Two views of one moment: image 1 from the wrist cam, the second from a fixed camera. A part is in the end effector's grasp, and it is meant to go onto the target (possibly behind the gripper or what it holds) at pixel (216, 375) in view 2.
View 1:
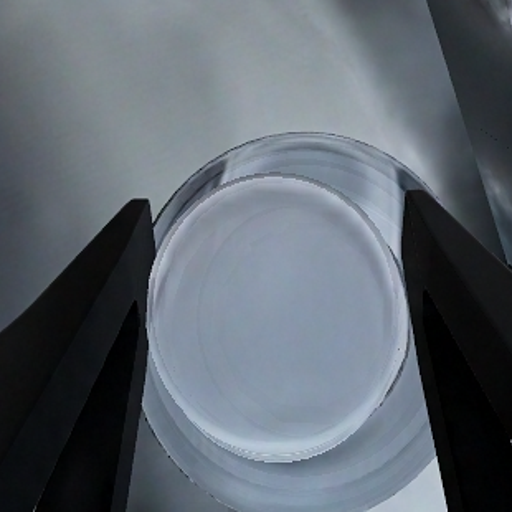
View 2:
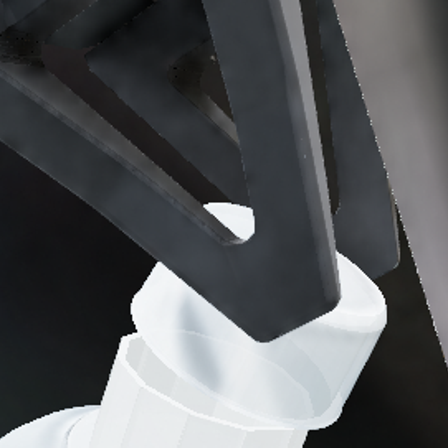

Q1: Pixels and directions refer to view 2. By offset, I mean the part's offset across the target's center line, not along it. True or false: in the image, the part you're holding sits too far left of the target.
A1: False
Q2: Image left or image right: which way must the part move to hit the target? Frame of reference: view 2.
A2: Image left
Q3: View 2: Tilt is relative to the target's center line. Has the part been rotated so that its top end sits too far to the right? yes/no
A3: yes
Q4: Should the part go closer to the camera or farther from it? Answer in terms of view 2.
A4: Closer
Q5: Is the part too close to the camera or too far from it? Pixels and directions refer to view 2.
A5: Too far
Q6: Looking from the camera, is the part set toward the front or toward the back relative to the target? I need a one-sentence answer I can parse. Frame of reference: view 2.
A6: It is set toward the back.
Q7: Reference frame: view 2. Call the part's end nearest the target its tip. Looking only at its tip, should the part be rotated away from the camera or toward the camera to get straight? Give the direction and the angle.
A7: Toward the camera, 3°
